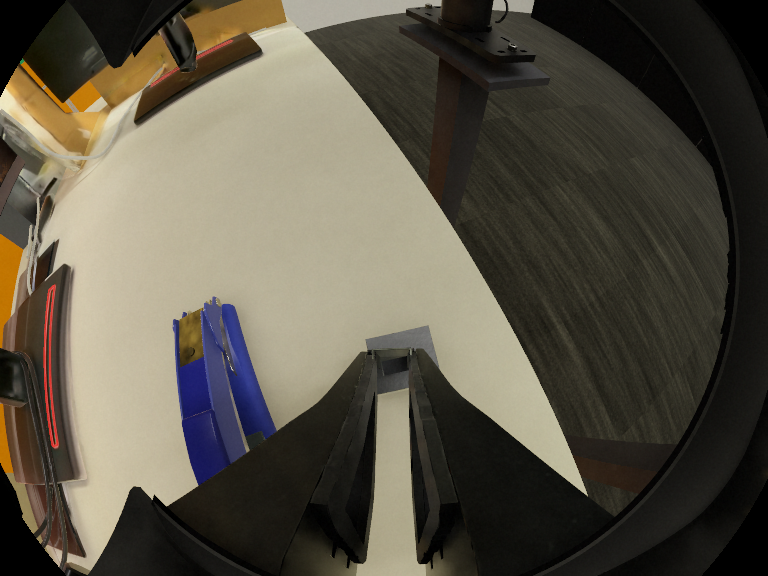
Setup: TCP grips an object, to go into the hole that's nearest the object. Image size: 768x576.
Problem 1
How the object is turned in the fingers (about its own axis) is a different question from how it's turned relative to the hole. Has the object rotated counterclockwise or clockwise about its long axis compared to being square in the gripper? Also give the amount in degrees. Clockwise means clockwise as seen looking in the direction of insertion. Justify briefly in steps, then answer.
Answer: Across its leading end, its midline runs from (379, 362) to (408, 361)
Square in the fingers, that would run from (379, 361) to (408, 361)
So it's rolled about 1° counterclockwise
Answer: 1° counterclockwise
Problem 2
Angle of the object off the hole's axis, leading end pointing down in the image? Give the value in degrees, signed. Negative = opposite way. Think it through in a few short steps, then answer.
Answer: Leading end at (393, 361)
30 mm back along its center line: (392, 357)
If it were straight, that would be at (392, 350)
The difference has a component of 7.5 px down in the image
At about 3.06 px/mm, that's 7.5 / 3.06 = 2.5 mm
Its top leans asin(2.5 / 30) = 5° that way, so its leading end points up in the image
Answer: -5
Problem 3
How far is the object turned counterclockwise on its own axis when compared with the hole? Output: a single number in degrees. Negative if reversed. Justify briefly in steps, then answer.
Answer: Across its leading end, its midline runs from (379, 362) to (408, 361)
Matched to the hole, that would run from (379, 364) to (407, 358)
So it's rolled about 11° clockwise
Answer: -11
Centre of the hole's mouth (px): (398, 361)
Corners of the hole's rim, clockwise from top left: (378, 355), (414, 347), (418, 367), (383, 375)
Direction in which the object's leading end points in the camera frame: [0.05, 0.29, 0.96]
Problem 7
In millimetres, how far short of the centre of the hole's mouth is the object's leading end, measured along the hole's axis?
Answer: Unclear from nearly end-on: about 2 to 16 mm. A side view would help.
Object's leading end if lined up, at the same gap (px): (398, 360)
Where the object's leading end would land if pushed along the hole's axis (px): (393, 363)
